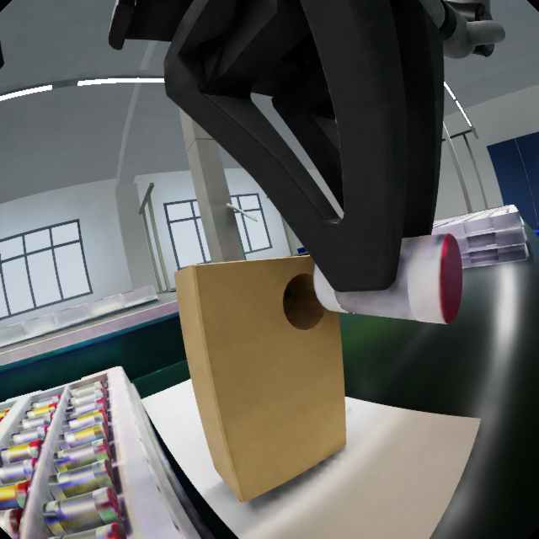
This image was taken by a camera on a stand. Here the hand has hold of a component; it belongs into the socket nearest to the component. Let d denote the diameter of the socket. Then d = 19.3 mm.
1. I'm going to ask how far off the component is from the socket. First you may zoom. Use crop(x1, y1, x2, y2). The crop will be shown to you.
crop(220, 150, 490, 420)
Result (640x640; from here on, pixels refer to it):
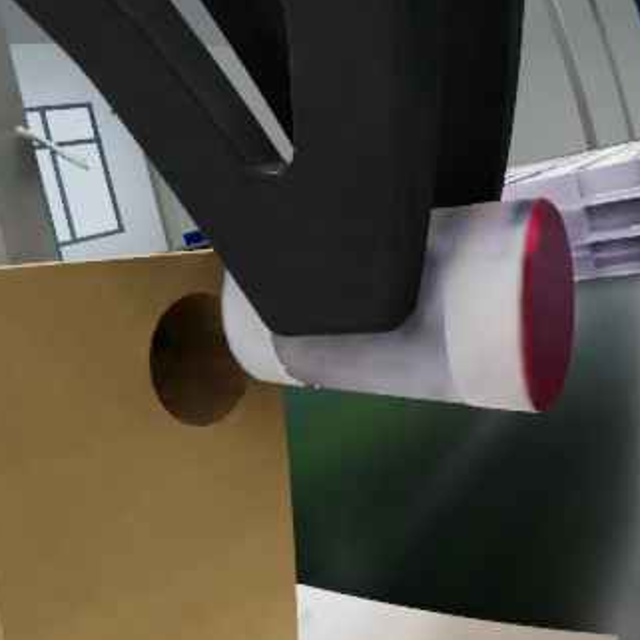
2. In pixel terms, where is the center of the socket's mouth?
[203, 359]
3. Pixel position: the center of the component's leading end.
[273, 303]
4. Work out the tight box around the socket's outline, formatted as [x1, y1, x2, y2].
[148, 292, 251, 426]
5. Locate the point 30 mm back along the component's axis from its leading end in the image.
[516, 305]
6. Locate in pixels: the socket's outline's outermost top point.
[201, 292]
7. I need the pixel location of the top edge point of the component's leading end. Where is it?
[273, 224]
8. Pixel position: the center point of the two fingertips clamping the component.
[391, 306]
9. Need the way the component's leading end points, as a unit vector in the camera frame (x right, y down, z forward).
[-0.57, 0.01, 0.82]
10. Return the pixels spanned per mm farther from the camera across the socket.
5.3
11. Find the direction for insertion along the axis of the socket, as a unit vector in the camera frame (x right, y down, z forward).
[-0.54, 0.10, 0.84]
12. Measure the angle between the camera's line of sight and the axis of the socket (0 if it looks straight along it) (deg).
41°
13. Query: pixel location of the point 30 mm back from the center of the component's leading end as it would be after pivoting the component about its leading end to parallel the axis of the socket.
[511, 277]
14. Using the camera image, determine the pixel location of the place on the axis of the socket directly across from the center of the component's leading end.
[294, 359]
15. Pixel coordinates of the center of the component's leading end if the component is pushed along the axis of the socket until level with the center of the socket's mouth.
[184, 311]
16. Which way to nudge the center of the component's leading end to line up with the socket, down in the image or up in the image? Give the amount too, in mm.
Down, 7.0 mm
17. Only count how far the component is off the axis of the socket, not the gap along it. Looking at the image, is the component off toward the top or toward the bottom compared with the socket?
It's off toward the top of the image.
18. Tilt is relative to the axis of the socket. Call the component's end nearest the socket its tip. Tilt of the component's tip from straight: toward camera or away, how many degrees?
Toward, 2°
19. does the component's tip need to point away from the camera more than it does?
yes
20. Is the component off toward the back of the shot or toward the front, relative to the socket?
Toward the front
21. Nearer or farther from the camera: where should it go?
farther
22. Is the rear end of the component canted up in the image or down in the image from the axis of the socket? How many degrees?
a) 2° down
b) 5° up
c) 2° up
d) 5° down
d
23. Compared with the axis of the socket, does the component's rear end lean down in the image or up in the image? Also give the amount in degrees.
Down, 5°
